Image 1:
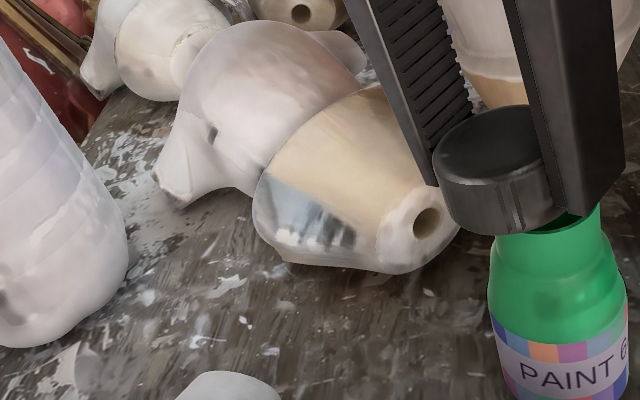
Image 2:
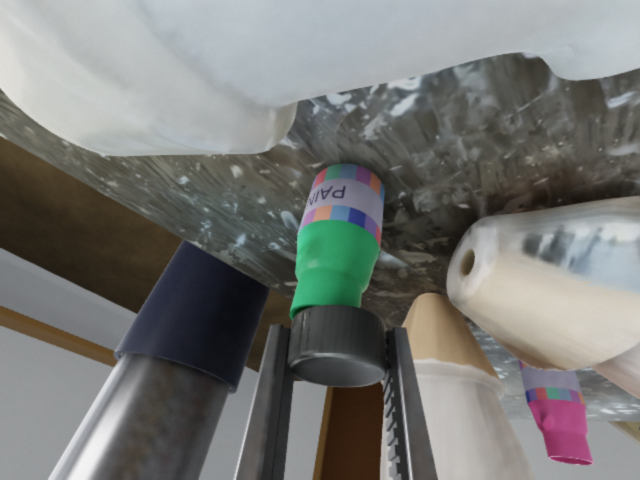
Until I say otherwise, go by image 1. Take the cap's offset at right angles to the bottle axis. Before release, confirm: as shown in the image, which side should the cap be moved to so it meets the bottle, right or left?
Right
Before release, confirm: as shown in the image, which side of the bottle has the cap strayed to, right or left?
Left
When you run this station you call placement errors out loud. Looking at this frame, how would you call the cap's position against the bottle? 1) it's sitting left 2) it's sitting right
1
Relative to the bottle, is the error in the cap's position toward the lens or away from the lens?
Away from the lens
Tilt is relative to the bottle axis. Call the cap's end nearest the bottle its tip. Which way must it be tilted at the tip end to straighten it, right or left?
left
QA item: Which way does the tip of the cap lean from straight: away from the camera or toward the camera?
The tip leans 3° toward the camera.
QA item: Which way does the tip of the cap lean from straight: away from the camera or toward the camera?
The tip leans 3° toward the camera.
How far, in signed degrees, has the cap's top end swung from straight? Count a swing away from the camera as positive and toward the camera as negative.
+3°
